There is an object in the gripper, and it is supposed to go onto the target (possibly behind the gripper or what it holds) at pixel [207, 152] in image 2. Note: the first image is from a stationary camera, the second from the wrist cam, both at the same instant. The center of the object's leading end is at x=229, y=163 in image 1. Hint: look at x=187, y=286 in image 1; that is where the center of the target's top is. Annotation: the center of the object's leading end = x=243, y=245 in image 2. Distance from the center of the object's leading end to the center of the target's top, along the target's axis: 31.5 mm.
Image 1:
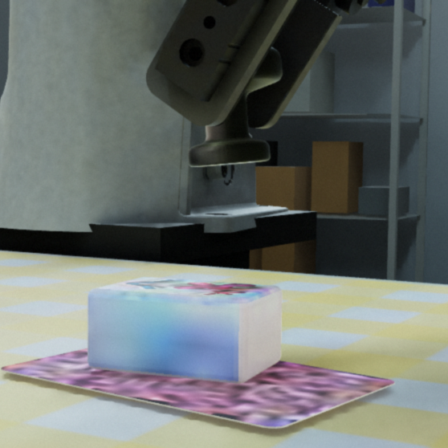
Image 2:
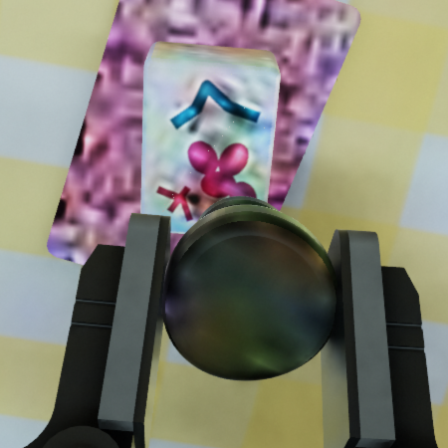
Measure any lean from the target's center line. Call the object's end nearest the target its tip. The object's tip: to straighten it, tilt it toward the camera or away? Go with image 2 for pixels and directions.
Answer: Toward, by 6°.

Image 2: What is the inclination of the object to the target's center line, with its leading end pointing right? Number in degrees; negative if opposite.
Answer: 0

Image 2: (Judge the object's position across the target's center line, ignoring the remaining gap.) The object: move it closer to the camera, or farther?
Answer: Closer

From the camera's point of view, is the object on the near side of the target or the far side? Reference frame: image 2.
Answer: The far side.
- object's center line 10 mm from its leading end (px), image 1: x=226, y=125
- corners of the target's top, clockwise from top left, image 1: x=85, y=288, x=139, y=275, x=284, y=284, x=244, y=300
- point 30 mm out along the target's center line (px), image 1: x=188, y=169
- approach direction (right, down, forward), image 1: [-0.01, 1.00, 0.08]
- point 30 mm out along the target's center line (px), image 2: x=205, y=202
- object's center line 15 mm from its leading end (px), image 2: x=245, y=272
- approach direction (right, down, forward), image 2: [-0.01, -0.35, 0.94]
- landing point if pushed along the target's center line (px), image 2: x=239, y=187
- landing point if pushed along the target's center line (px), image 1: x=227, y=285
